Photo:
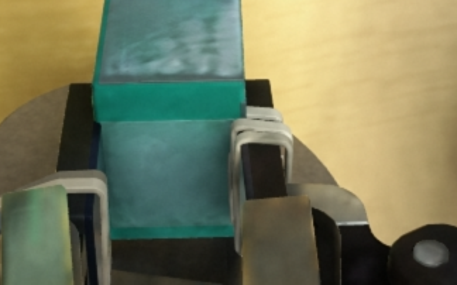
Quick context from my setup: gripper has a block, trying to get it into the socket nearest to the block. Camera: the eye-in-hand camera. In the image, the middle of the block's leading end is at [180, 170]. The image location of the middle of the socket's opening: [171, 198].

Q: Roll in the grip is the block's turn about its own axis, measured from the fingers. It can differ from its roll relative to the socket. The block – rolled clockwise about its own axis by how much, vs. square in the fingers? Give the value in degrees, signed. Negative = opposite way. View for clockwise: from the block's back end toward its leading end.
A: 1
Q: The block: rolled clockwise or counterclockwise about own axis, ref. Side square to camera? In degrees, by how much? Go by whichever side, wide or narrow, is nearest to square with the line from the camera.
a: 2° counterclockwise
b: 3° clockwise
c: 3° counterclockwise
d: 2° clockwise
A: b
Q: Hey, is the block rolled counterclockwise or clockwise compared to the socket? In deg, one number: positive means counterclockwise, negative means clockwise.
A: -2
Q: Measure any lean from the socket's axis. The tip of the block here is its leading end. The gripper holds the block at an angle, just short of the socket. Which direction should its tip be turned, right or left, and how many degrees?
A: Left, 15 degrees
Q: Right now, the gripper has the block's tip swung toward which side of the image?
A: Right
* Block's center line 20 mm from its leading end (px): [175, 91]
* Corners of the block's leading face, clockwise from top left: [121, 110], [242, 107], [248, 239], [107, 243]
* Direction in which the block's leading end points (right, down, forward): [0.03, 0.84, 0.54]
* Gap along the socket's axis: 8 mm
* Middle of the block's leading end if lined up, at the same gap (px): [179, 170]
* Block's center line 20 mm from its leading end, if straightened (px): [202, 94]
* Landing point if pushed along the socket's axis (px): [172, 197]
